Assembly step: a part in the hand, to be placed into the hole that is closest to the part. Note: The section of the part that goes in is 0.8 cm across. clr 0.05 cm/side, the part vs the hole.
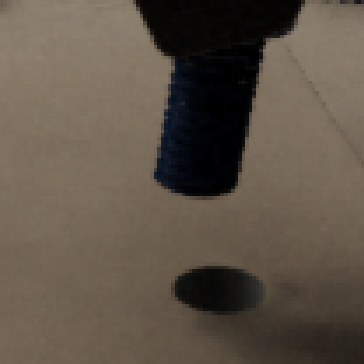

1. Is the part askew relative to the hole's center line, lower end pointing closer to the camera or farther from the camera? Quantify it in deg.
2 deg farther
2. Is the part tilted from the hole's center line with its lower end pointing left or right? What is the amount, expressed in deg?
8 deg left
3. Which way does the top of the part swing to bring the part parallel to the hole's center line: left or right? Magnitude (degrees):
8 deg left
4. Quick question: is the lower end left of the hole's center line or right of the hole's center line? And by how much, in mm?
2.7 mm left
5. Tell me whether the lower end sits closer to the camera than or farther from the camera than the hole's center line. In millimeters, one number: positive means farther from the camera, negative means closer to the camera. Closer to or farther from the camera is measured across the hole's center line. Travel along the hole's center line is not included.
-0.7
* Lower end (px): (195, 178)
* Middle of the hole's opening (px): (219, 288)
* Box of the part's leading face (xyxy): [154, 158, 236, 200]
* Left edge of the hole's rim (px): (174, 286)
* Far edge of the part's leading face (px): (196, 159)
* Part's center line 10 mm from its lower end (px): (212, 85)
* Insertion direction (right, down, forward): [0.01, 0.92, 0.39]
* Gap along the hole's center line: 12.5 mm
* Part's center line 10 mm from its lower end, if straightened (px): (197, 82)
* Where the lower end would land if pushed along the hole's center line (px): (193, 291)
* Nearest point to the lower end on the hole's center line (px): (223, 176)
